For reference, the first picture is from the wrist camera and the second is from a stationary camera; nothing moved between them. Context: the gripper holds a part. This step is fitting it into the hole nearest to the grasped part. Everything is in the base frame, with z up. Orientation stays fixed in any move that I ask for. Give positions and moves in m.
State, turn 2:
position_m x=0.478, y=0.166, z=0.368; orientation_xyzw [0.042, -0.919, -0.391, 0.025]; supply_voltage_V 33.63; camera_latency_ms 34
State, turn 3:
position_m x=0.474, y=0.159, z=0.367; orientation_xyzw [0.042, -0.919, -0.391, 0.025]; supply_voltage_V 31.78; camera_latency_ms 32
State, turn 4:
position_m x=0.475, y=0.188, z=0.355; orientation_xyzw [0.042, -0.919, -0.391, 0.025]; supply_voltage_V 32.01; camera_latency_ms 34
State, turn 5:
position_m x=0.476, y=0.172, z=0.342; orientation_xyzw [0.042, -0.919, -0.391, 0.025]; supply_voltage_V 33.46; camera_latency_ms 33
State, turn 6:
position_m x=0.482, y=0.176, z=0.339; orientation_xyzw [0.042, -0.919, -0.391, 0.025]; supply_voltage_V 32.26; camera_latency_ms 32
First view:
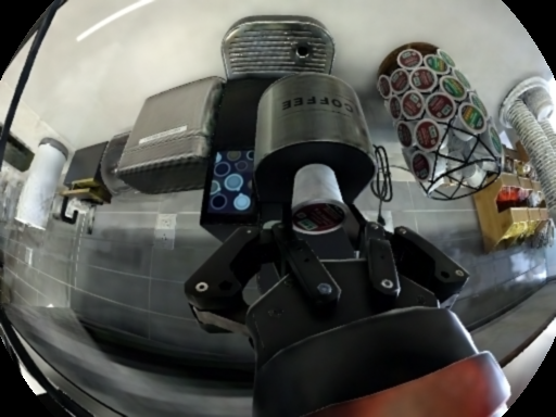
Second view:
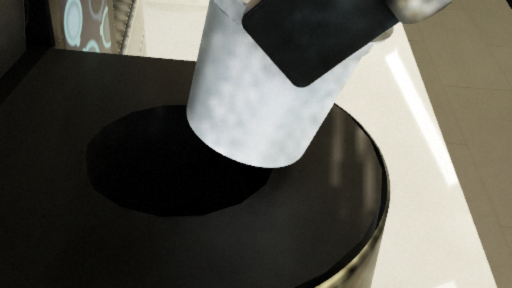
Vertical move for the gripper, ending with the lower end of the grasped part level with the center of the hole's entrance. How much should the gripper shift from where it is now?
x=0.000, y=0.000, z=-0.008
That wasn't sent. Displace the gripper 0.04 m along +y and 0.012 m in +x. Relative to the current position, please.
x=0.012, y=0.040, z=0.000
